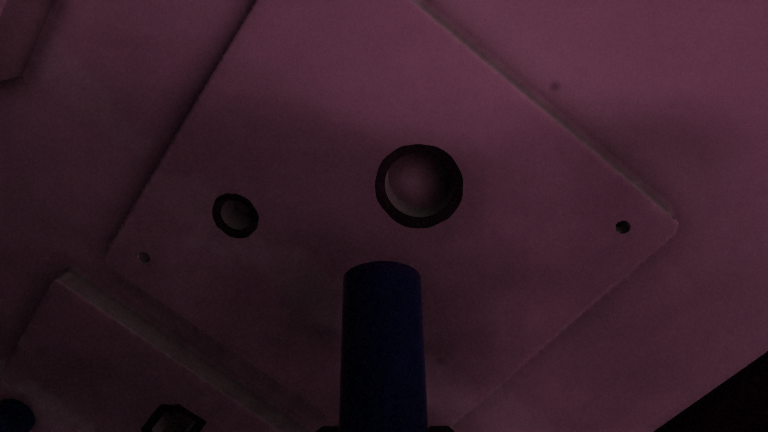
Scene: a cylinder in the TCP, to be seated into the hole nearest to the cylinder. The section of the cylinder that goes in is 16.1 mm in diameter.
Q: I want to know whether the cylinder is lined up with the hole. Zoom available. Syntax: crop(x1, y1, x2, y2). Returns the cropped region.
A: crop(160, 42, 550, 432)
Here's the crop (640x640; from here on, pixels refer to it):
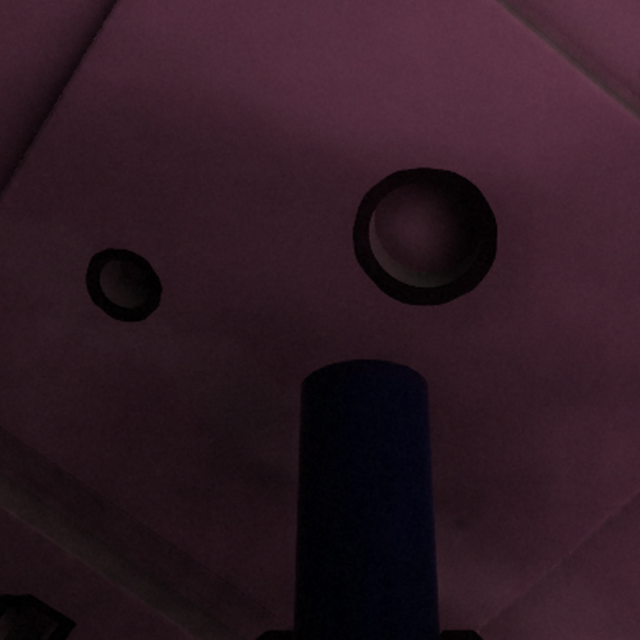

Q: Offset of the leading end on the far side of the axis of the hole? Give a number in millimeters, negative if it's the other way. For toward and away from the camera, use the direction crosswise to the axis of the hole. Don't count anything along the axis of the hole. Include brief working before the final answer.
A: Leading end at [364, 385], hole at [424, 237]
Gap along the axis ≈ 29.4 mm
Pushed straight in, it lands at [391, 293]
Its miss has a component of 63.0 px further from the camera
Scale that way ≈ 6.07 px/mm
Offset = 63.0 / 6.07 = 10.4 mm
So: +10.4

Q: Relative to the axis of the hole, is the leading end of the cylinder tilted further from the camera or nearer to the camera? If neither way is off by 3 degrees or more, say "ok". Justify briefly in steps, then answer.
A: If it were straight, the cylinder would be seen about 30° from end-on
It's seen about 66° from end-on
Its rear end leans 66 - 30 = 36° further from the camera, so its leading end points nearer to the camera
So: nearer

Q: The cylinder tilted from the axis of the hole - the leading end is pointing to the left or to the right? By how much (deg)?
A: left, 15 degrees

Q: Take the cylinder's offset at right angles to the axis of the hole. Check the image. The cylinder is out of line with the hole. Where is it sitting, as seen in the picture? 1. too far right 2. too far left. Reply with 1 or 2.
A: 2

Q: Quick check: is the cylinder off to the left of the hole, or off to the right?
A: It's off to the left.
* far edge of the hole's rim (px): [410, 287]
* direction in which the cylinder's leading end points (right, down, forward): [-0.01, -0.86, 0.51]
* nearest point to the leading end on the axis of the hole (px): [404, 318]
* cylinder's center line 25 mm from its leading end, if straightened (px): [329, 505]
